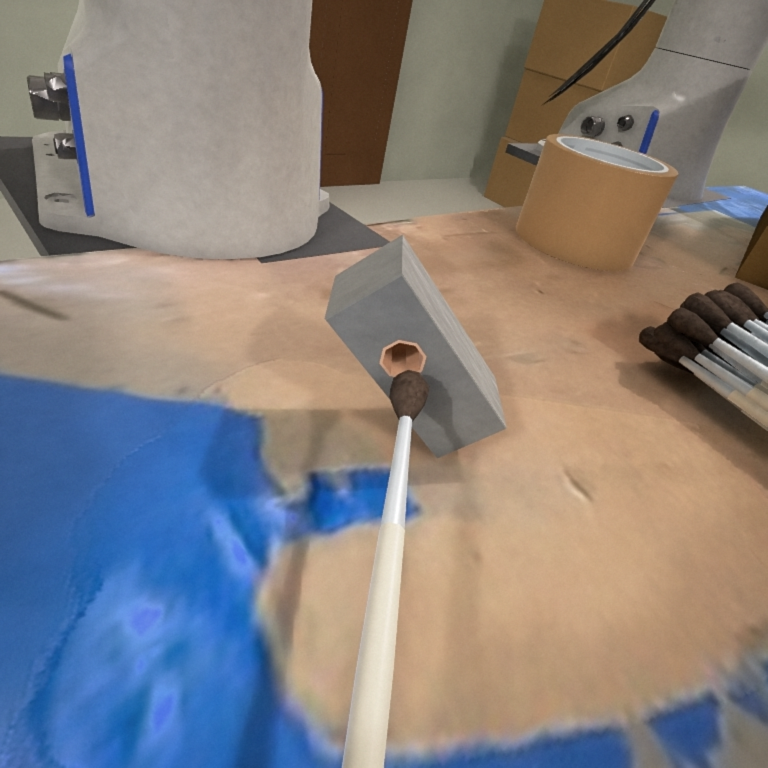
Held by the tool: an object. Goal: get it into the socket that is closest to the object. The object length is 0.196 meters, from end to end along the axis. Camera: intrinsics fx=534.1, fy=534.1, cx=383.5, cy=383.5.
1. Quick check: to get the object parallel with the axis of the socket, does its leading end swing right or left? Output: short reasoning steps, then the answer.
Leading end at (410, 377)
50 mm back along its center line: (395, 503)
If it were straight, that would be at (412, 496)
The difference has a component of 16.8 px left
At about 4.04 px/mm, that's 16.8 / 4.04 = 4.2 mm
Its tail end leans asin(4.2 / 50) = 5° that way, so its leading end points right
Answer: left

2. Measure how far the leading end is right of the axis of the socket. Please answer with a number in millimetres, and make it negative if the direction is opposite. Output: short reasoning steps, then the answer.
Leading end at (410, 377), socket at (402, 360)
Gap along the axis ≈ 7.6 mm
Pushed straight in, it lands at (410, 364)
Its miss has a component of 7.9 px right
Scale that way ≈ 3.02 px/mm
Offset = 7.9 / 3.02 = 2.6 mm
Answer: +2.6

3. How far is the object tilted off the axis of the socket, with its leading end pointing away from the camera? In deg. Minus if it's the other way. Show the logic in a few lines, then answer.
Leading end at (410, 377)
50 mm back along its center line: (395, 503)
If it were straight, that would be at (412, 496)
The difference has a component of 7.7 px away from the camera
At about 2.74 px/mm, that's 7.7 / 2.74 = 2.8 mm
Its tail end leans asin(2.8 / 50) = 3° that way, so its leading end points towards the camera
Answer: -3

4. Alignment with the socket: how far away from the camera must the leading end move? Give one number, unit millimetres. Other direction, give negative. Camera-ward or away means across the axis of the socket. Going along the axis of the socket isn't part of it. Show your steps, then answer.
Leading end at (410, 377), socket at (402, 360)
Gap along the axis ≈ 7.6 mm
Pushed straight in, it lands at (410, 364)
Its miss has a component of 4.5 px away from the camera
Scale that way ≈ 2.5 px/mm
Offset = 4.5 / 2.5 = 1.8 mm
Answer: -1.8
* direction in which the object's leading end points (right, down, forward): [0.12, -0.63, 0.76]
